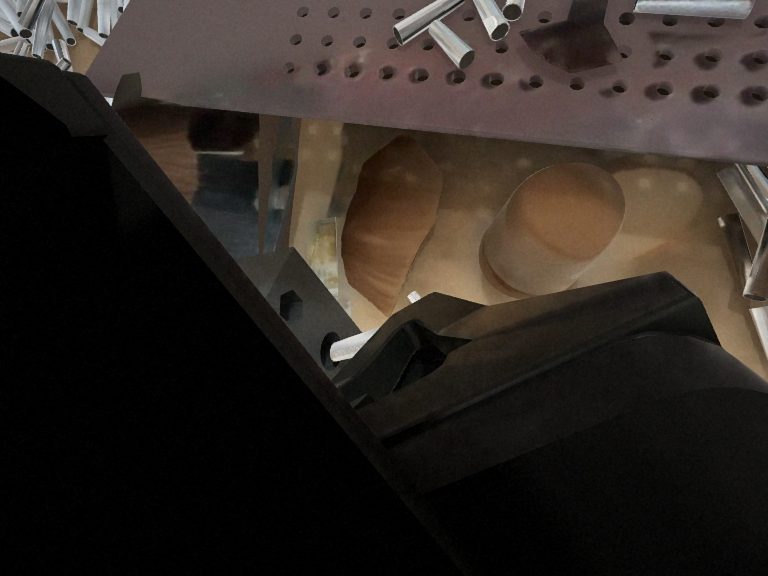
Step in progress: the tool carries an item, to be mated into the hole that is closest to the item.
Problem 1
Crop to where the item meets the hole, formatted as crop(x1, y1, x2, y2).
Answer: crop(310, 300, 410, 400)
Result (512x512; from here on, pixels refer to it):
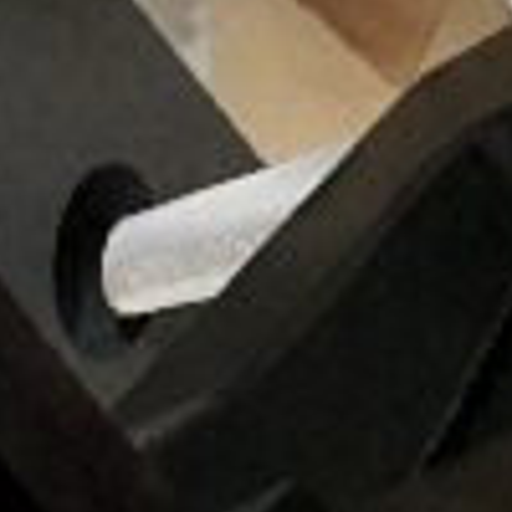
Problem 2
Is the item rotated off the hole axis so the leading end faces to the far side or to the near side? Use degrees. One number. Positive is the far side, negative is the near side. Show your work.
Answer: If it were straight, the item would be seen about 53° from end-on
It's seen about 41° from end-on
Its back end leans 53 - 41 = 12° to the near side, so its leading end points to the far side
Final answer: 12
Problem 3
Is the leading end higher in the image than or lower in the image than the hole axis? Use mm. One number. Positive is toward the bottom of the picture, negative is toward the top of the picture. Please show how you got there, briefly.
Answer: Leading end at (131, 264), hole at (109, 261)
Gap along the axis ≈ 1.4 mm
Pushed straight in, it lands at (112, 266)
Its miss has a component of 5.1 px toward the bottom of the picture
Scale that way ≈ 16.54 px/mm
Offset = 5.1 / 16.54 = 0.3 mm
Final answer: 0.3
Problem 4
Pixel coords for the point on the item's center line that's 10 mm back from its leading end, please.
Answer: (242, 233)
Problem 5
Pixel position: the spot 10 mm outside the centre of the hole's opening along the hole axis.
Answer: (245, 252)
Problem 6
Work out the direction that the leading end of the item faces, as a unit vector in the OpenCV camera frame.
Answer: [-0.72, 0.28, 0.64]
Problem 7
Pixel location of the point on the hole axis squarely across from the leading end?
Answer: (128, 260)
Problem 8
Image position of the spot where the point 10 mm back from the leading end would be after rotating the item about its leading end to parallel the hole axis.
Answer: (268, 256)
